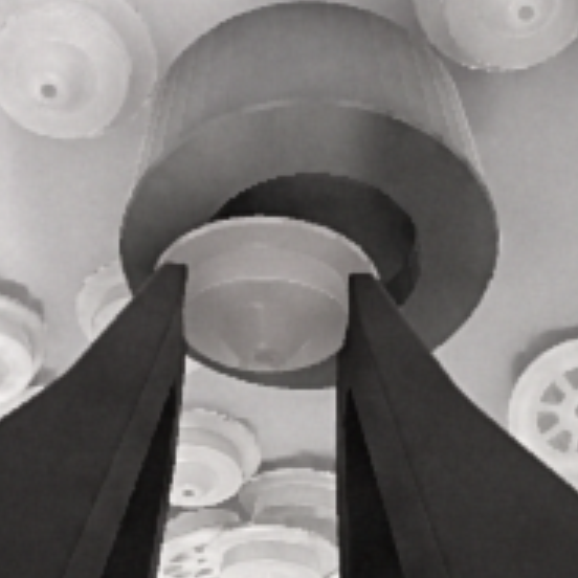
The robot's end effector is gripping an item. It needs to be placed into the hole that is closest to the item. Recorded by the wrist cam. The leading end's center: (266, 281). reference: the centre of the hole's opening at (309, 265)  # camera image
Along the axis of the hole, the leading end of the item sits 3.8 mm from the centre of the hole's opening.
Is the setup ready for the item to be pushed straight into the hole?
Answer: No. Tilt the item's back end 12 degrees nearer to the camera, pivoting on its leading end. Shift the item 6 mm to the right. Then guide it straight in.

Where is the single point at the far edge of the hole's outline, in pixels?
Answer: (308, 344)

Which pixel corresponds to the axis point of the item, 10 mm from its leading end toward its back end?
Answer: (263, 347)

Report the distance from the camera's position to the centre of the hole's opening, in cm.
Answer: 12.2 cm

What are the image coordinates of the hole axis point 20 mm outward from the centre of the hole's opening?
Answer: (313, 376)
